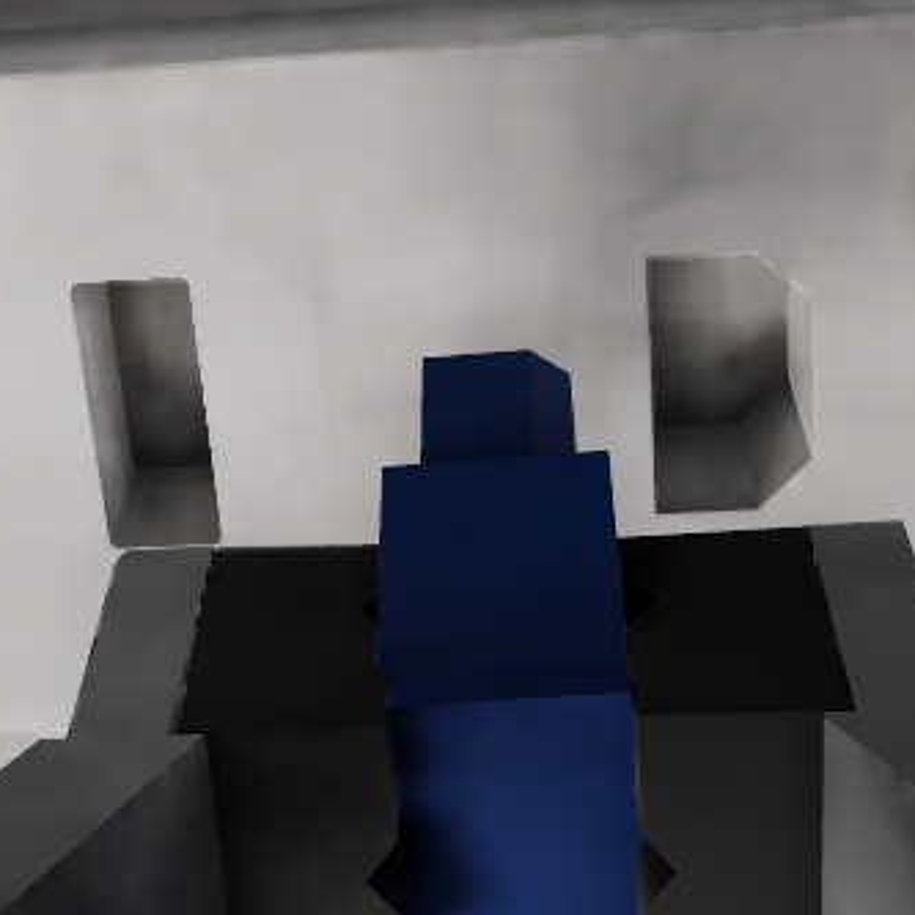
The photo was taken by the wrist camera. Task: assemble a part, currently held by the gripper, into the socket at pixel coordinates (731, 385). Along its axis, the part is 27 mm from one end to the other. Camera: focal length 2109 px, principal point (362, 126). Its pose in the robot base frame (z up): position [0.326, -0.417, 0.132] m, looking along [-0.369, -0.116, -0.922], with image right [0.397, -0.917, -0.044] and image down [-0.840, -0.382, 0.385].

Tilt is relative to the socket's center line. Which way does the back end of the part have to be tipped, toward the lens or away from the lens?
Toward the lens
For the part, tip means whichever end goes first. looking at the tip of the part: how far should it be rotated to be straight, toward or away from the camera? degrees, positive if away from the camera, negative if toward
+12°
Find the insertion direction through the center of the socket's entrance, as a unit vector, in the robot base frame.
[0.00, 0.00, -1.00]
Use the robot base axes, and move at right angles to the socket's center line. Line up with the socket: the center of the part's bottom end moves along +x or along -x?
+x
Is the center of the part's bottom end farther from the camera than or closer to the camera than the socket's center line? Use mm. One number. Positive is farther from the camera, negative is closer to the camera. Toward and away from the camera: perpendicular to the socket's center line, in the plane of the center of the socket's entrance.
-4
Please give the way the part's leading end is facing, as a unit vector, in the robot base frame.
[0.18, 0.09, -0.98]
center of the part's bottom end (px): (507, 460)
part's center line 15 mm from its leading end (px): (514, 658)
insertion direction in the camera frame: [0.04, -0.38, 0.92]
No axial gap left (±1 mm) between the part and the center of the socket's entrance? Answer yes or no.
no
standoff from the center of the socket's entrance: 12 mm
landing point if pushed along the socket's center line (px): (503, 363)
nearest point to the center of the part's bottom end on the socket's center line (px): (755, 484)
